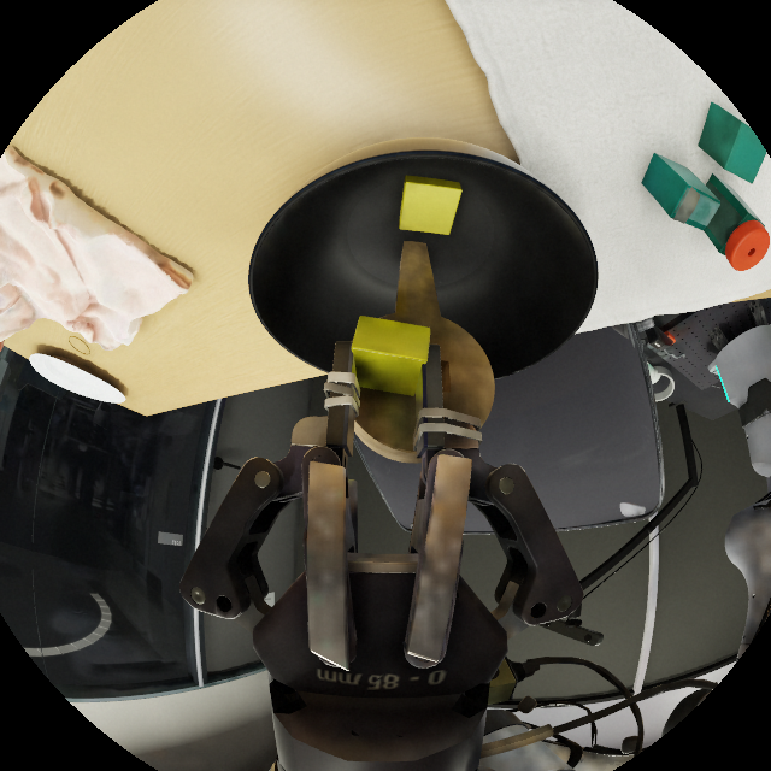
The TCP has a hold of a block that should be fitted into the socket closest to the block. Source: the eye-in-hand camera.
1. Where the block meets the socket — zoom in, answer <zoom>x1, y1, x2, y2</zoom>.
<zoom>240, 240, 460, 460</zoom>
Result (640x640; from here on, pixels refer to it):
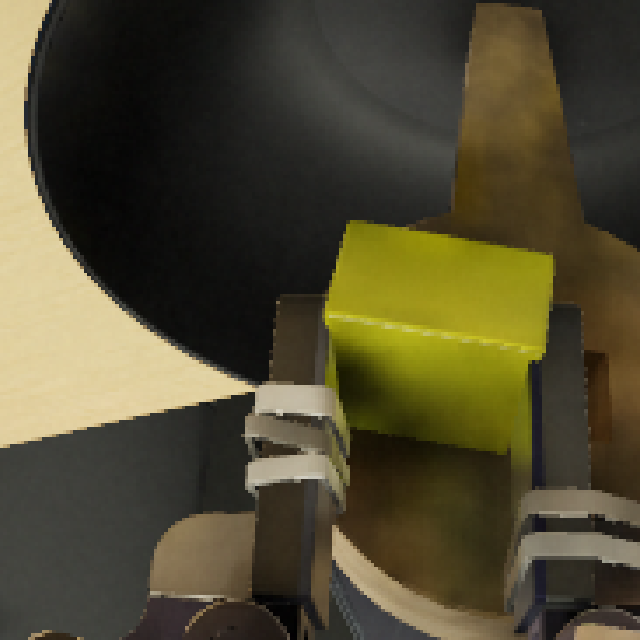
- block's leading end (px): x=425, y=396
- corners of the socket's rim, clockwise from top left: x=438, y=341, x=607, y=352, x=613, y=442, x=436, y=433
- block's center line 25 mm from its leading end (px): x=440, y=302
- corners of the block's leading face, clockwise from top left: x=348, y=338, x=518, y=368, x=506, y=456, x=327, y=425
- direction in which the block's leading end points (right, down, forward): [-0.07, 0.44, 0.90]
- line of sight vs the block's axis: 28 degrees
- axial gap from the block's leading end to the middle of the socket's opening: 2 mm
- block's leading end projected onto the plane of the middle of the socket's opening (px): x=424, y=401
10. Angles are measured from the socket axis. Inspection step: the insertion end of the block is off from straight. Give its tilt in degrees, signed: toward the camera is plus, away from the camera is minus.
2°
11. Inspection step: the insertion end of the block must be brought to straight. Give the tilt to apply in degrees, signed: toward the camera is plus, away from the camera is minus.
-2°
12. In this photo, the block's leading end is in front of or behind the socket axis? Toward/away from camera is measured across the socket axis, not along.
in front
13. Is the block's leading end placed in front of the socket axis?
yes
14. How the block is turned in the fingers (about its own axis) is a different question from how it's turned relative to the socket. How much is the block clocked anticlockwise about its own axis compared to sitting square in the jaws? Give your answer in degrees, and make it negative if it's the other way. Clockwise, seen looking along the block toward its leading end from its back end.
-8
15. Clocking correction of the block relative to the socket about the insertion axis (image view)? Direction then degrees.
CCW 8 deg
